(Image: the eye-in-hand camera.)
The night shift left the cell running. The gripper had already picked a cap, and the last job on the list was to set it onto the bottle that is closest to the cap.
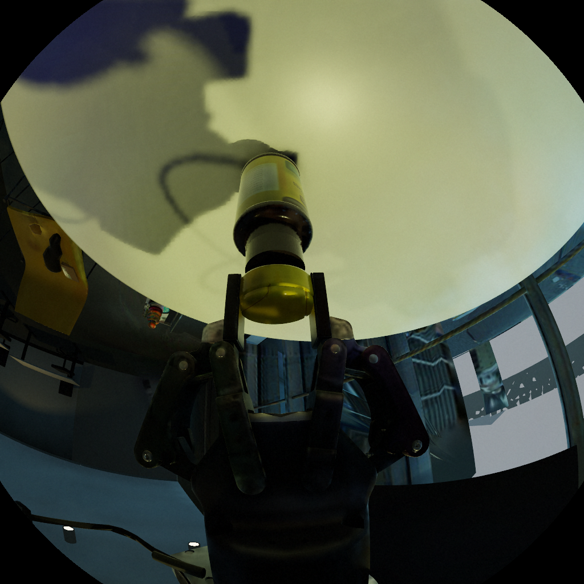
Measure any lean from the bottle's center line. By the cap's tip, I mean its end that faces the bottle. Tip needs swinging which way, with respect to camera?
Away from the camera.

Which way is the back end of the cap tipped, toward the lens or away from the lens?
Away from the lens

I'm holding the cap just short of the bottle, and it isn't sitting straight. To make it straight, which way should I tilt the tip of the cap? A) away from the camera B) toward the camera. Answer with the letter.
A

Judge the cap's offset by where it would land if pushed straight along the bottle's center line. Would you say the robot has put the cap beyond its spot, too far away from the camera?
Yes
